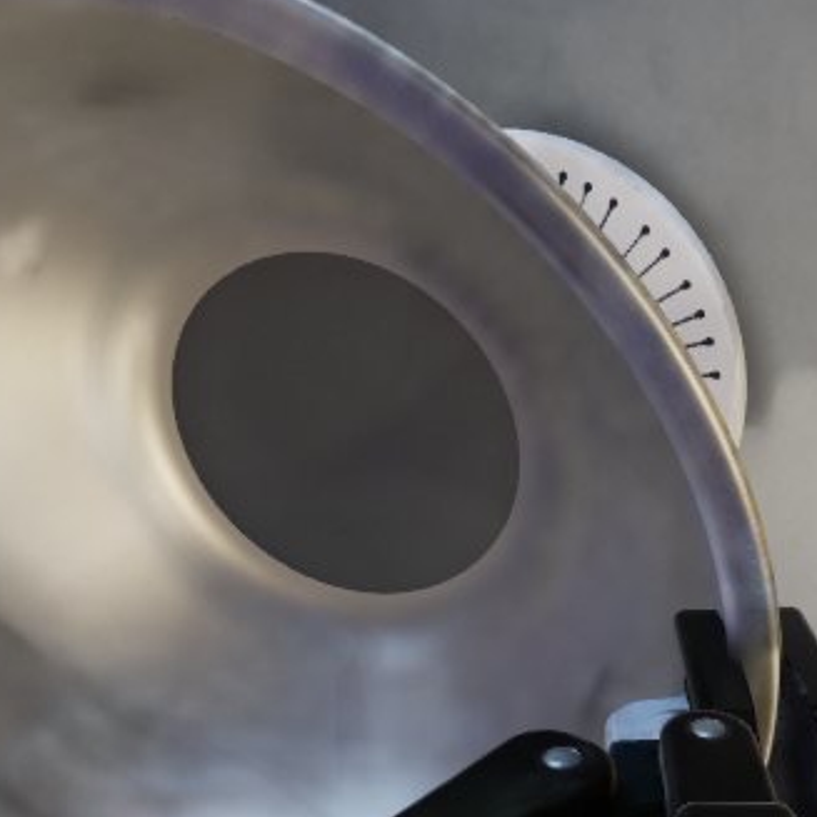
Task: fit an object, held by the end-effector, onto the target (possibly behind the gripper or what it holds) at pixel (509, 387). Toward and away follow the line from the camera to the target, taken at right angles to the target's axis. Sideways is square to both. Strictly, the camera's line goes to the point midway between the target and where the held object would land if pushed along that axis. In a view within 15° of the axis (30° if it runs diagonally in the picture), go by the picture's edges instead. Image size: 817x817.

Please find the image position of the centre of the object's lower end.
(344, 437)

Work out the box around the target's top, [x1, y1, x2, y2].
[308, 132, 738, 592]

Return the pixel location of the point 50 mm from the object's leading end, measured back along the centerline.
(237, 557)

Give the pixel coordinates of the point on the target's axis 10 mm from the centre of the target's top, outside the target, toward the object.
(491, 401)

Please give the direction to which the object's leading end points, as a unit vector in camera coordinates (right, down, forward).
[0.22, -0.57, 0.79]

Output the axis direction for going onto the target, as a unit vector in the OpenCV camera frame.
[0.36, -0.48, 0.80]

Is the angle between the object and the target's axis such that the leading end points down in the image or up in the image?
up

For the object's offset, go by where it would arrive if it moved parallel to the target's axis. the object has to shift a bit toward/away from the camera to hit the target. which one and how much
toward, 28.5 mm

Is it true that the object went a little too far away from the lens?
Yes

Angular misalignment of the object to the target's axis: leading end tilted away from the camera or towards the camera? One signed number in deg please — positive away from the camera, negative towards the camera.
4

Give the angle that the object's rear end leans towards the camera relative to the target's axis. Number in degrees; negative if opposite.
4
